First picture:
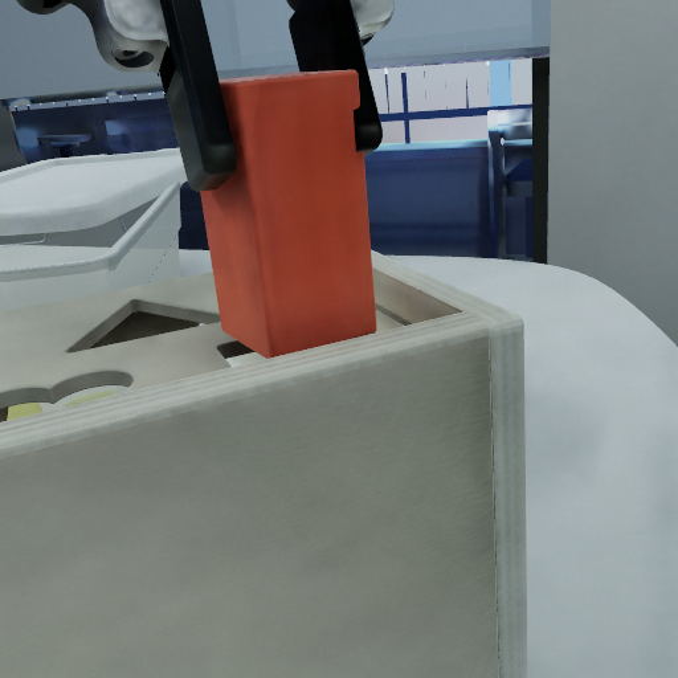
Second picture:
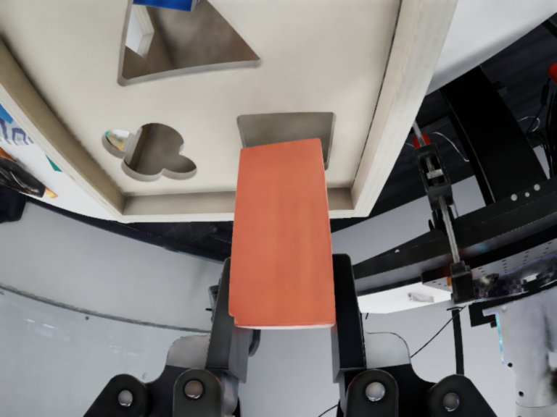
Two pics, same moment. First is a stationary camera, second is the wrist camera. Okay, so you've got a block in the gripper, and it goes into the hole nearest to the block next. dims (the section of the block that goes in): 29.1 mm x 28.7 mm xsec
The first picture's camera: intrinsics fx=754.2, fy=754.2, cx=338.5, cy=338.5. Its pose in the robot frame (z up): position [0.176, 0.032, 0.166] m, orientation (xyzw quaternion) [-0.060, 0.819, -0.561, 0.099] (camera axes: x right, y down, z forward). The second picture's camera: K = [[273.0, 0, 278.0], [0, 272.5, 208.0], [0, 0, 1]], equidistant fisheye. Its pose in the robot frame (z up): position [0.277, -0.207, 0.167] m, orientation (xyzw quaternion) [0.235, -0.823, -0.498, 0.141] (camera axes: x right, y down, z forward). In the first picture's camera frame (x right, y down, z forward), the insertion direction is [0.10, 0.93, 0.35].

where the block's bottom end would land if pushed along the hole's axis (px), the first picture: (300, 356)
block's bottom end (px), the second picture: (286, 165)
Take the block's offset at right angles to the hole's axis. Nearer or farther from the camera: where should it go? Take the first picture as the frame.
farther
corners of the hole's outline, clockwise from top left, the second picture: (235, 115), (336, 112), (327, 170), (249, 172)
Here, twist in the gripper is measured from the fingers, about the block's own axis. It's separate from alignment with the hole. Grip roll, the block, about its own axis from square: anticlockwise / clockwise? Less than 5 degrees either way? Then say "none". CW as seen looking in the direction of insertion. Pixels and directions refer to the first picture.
anticlockwise
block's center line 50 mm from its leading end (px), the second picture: (289, 296)
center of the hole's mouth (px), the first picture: (297, 351)
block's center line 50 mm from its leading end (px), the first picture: (274, 124)
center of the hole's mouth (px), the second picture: (287, 145)
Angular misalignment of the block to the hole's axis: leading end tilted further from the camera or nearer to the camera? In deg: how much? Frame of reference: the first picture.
further, 0.5 degrees
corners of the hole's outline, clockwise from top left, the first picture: (214, 345), (333, 318), (388, 357), (251, 391)
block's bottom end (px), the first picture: (297, 332)
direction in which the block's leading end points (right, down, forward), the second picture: [-0.01, -0.89, 0.45]
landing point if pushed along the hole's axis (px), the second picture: (286, 152)
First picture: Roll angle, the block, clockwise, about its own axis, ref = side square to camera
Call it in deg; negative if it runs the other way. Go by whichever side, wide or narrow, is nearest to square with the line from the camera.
-26.8
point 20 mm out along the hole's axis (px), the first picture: (288, 275)
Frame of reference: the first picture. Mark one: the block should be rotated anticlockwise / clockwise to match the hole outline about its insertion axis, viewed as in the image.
clockwise
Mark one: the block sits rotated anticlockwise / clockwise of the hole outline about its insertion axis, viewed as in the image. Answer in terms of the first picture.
anticlockwise
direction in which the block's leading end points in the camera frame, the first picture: [0.08, 0.93, 0.36]
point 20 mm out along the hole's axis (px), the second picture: (288, 188)
